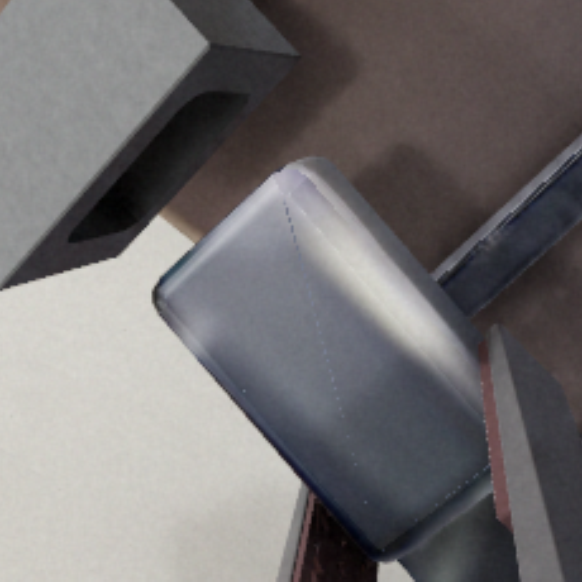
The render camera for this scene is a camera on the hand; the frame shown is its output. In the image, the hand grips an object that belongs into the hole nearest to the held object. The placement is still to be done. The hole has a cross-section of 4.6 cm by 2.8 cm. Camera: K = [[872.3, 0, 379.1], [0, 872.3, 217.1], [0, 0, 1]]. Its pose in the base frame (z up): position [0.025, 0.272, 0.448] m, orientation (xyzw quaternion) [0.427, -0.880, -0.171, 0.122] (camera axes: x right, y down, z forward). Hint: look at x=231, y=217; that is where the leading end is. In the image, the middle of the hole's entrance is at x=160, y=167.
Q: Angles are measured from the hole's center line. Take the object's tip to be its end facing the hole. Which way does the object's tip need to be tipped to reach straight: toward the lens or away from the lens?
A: Away from the lens, by 6°.

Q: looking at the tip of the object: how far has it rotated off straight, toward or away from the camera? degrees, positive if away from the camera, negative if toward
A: -6°

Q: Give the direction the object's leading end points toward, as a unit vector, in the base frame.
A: [0.93, 0.08, -0.36]

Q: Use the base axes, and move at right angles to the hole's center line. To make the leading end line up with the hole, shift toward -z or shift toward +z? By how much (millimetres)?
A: -z, 1.9 mm

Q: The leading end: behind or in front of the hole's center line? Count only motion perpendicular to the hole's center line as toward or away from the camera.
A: In front

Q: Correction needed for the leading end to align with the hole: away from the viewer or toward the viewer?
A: Away

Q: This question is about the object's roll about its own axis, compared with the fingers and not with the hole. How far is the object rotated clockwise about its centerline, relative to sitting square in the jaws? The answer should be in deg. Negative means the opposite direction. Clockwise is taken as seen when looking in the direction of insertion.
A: 1

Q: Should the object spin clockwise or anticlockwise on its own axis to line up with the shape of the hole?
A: Anticlockwise

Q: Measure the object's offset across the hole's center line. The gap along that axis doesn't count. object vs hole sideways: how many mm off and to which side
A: 4.2 mm, right

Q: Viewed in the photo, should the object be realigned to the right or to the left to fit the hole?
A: Left

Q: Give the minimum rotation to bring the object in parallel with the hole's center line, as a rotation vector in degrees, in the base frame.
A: [0, 6, 2]

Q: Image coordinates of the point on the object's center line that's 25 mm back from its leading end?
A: x=309, y=307

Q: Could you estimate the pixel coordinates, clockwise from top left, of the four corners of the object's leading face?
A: x=142, y=290, x=282, y=160, x=314, y=149, x=188, y=265

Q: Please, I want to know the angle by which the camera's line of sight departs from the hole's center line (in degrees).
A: 72°

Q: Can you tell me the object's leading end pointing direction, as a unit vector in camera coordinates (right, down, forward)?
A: [-0.65, -0.76, 0.00]

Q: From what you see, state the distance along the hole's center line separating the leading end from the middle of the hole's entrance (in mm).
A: 19.4 mm

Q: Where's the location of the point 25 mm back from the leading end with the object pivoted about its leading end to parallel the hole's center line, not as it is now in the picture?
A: x=309, y=306

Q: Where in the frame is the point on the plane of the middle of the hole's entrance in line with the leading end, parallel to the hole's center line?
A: x=172, y=150

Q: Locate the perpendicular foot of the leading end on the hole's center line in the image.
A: x=219, y=233
